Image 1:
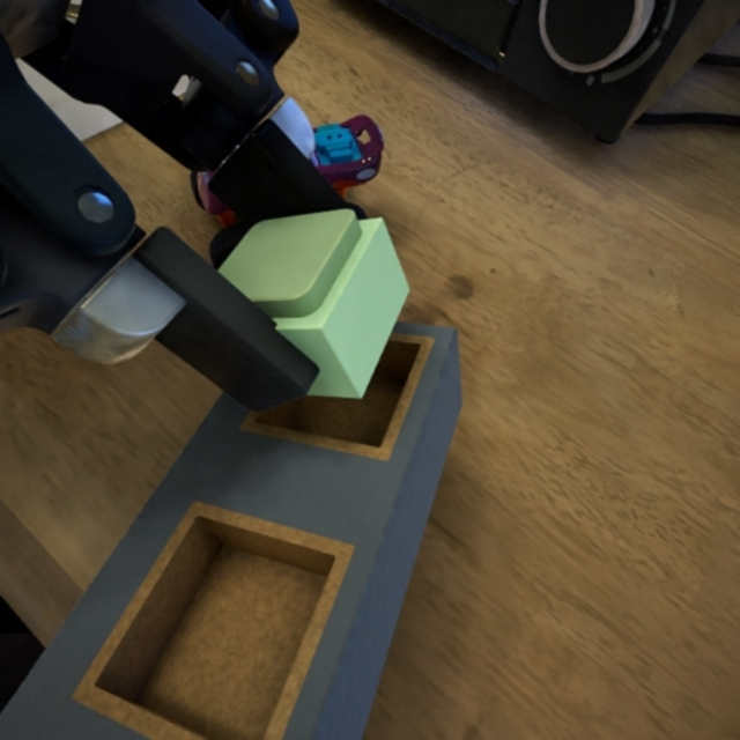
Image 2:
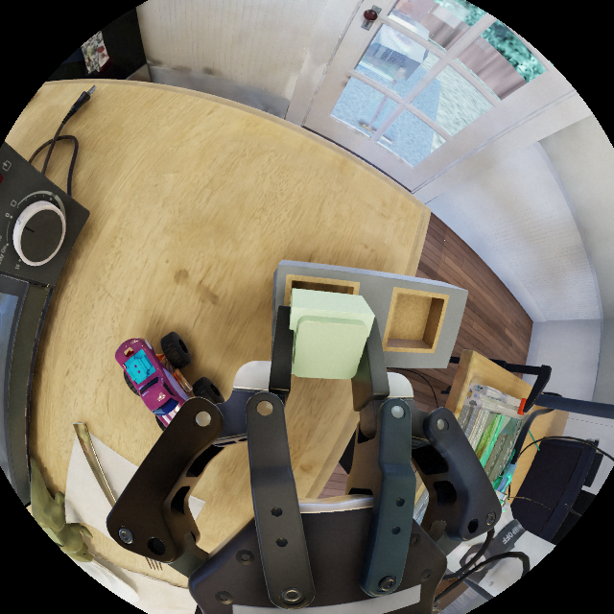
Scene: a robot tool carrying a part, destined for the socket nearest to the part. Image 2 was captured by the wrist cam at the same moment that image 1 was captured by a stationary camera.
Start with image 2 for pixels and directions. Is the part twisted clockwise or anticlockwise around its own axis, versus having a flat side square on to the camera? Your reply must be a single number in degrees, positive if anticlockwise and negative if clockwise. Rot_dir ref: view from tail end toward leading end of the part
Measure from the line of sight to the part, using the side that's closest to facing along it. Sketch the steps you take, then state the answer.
Across its leading end, its midline runs from [288, 319] to [354, 325]
Square to the camera, that would run from [289, 330] to [355, 315]
So it's rolled about 21° clockwise
So: -21

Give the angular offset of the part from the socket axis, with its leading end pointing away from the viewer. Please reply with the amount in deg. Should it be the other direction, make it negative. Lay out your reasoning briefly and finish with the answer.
Leading end at [322, 323]
20 mm back along its center line: [328, 347]
If it were straight, that would be at [326, 340]
The difference has a component of 8.1 px away from the viewer
At about 2.31 px/mm, that's 8.1 / 2.31 = 3.5 mm
Its tail end leans asin(3.5 / 20) = 10° that way, so its leading end points toward the viewer
So: -10

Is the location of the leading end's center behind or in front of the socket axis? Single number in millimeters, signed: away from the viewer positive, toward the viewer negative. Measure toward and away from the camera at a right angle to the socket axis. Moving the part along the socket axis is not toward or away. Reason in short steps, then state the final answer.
Image 2: leading end at [322, 323], socket at [319, 313]
Image 1: leading end at [325, 339], socket at [340, 381]
Let g be the gap along the axis, d the offset away from image 2's camera, and s the offset to the right in image 2
s ≈ 0.3 mm
In image 2 it looks 4.6 mm out along the axis: 0.31 g + 0.95 d = 4.6
In image 1 it looks 10.1 mm out along the axis: 0.7 g + 0.19 d - 0.69 s = 10.1
Solving: g = 14.7 mm, d = 0.0 mm
So: 0.0
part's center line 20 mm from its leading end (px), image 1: [285, 269]
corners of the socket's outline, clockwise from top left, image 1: [309, 330], [421, 344], [379, 448], [253, 422]
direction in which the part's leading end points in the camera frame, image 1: [0.35, 0.65, 0.67]
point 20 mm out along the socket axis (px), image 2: [322, 326]
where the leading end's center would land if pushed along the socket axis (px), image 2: [320, 313]
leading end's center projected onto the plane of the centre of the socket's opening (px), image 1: [340, 382]
